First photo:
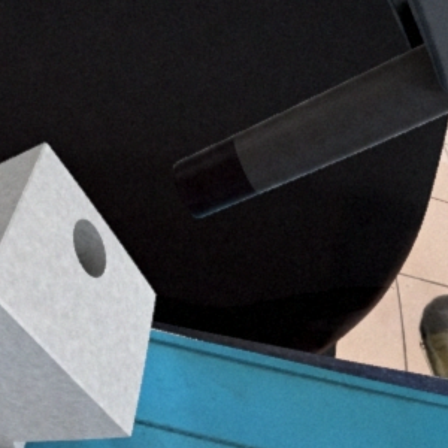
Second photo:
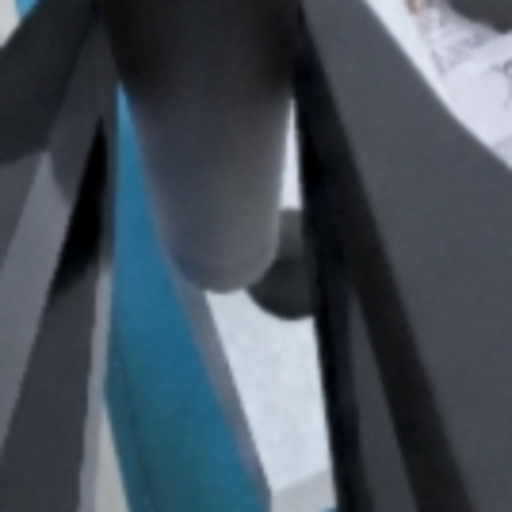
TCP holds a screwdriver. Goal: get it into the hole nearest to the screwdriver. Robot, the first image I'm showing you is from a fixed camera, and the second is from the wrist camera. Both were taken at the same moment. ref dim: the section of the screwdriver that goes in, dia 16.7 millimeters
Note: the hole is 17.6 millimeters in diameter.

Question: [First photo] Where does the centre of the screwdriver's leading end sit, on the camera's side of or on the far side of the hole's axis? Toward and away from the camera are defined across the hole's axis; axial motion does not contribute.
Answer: far side

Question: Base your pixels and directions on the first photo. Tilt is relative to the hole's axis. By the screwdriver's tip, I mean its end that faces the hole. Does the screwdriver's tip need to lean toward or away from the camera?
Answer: It needs to lean toward the camera.

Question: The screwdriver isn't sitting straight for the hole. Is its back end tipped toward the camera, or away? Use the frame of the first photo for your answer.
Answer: Toward

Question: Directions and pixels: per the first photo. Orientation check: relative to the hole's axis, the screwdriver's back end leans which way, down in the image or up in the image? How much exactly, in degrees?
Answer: 4 degrees up
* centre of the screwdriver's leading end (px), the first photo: (186, 190)
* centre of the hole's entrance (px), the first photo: (90, 248)
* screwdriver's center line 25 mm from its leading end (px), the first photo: (266, 155)
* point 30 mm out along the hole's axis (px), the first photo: (185, 218)
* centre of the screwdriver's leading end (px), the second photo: (221, 232)
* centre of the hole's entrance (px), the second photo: (290, 262)
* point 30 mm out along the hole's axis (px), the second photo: (292, 203)
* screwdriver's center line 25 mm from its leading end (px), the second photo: (217, 188)
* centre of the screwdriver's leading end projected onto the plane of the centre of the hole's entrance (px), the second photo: (228, 289)
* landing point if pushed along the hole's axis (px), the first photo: (96, 221)

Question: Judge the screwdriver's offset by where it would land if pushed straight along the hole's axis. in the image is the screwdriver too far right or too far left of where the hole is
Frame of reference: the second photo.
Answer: too far left
